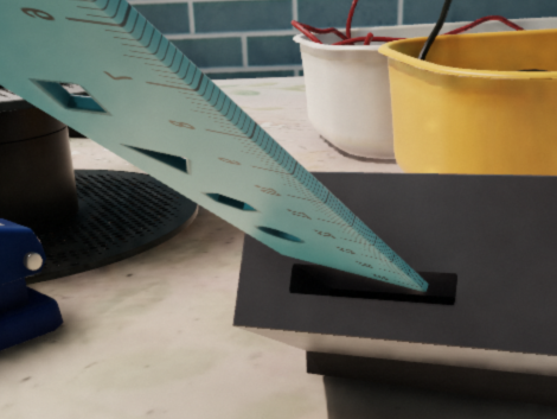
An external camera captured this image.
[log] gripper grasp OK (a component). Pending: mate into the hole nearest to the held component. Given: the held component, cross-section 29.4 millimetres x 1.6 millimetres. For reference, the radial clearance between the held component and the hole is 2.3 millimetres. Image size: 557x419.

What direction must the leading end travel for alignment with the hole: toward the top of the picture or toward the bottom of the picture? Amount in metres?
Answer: Down, 0.0002 m
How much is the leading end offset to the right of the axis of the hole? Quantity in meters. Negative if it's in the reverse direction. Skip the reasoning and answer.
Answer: -0.0002
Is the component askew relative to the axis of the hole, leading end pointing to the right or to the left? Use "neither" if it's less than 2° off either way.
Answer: Right
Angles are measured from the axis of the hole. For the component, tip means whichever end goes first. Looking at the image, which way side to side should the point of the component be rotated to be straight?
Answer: Left
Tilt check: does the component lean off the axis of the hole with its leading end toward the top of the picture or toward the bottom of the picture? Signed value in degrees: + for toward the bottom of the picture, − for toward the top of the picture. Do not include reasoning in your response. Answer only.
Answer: 1
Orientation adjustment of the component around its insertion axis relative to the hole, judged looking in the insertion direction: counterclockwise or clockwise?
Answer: counterclockwise
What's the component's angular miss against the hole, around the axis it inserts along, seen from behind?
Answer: 11 degrees clockwise
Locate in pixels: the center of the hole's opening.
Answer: (370, 283)
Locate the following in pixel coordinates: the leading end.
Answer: (352, 268)
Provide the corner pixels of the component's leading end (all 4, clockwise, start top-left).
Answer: (284, 246), (429, 284), (427, 293), (281, 254)
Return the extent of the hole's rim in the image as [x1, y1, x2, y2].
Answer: [288, 263, 458, 305]
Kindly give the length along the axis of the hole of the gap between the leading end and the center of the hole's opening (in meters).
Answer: 0.0142 m
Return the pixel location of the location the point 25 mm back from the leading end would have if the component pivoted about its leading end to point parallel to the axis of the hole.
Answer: (314, 236)
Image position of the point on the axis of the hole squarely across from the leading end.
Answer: (353, 269)
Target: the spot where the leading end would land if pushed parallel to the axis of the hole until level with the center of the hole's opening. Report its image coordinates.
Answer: (369, 282)
